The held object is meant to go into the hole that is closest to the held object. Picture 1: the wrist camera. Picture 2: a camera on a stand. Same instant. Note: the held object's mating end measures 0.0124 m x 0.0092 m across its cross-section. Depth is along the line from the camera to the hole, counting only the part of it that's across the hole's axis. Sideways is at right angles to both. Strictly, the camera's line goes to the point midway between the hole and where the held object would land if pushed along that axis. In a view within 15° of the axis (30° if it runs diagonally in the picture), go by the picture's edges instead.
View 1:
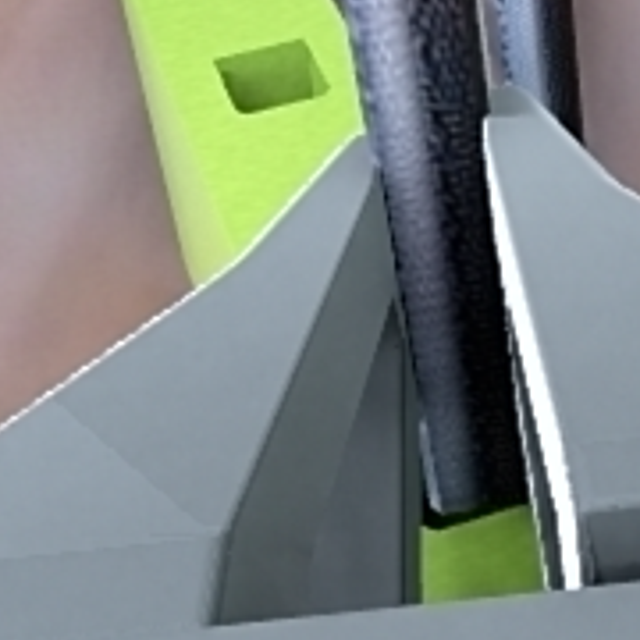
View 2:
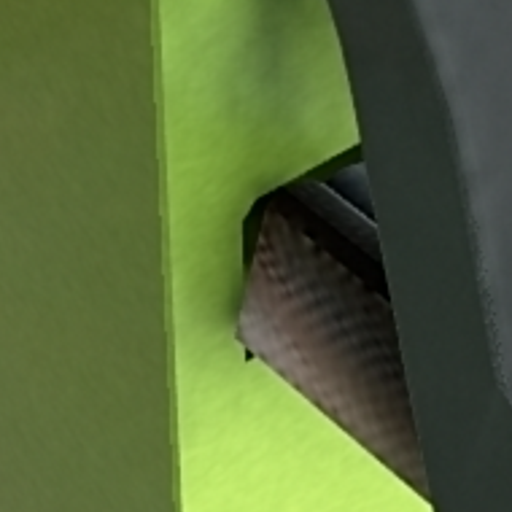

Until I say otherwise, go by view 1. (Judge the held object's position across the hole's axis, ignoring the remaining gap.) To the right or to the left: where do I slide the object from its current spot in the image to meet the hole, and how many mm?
To the left, 1.8 mm

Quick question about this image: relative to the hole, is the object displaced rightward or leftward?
It's displaced rightward.

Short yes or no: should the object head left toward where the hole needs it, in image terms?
Yes

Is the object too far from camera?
No

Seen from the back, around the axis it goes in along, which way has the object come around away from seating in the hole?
Clockwise
